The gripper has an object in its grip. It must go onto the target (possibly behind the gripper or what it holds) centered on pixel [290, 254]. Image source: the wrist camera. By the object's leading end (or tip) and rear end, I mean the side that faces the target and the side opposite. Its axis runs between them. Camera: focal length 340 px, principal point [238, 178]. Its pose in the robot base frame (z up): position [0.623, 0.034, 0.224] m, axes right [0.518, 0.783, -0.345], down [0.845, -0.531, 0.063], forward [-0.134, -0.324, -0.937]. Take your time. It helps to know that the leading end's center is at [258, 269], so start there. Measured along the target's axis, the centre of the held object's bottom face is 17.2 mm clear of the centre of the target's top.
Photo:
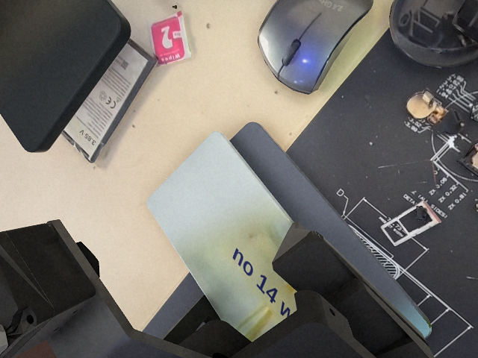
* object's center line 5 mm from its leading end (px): [255, 271]
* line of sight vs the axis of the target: 20°
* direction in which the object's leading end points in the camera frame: [0.40, 0.04, 0.91]
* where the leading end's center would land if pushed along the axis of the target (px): [265, 261]

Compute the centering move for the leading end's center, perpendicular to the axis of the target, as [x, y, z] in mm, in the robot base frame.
[3.7, 17.2, 0.0]

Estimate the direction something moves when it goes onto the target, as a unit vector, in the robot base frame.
[0.00, 0.00, -1.00]

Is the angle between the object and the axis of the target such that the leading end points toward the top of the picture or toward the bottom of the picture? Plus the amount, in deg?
down, 6°

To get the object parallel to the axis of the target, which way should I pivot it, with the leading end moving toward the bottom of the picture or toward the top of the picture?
up

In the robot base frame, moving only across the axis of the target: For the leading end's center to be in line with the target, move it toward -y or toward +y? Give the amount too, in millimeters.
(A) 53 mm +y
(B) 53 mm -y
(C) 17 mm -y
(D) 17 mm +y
D

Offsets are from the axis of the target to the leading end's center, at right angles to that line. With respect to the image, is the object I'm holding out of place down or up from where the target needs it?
down

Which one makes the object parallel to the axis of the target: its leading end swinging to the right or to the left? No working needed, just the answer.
left

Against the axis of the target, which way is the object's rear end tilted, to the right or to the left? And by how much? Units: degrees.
left, 4°
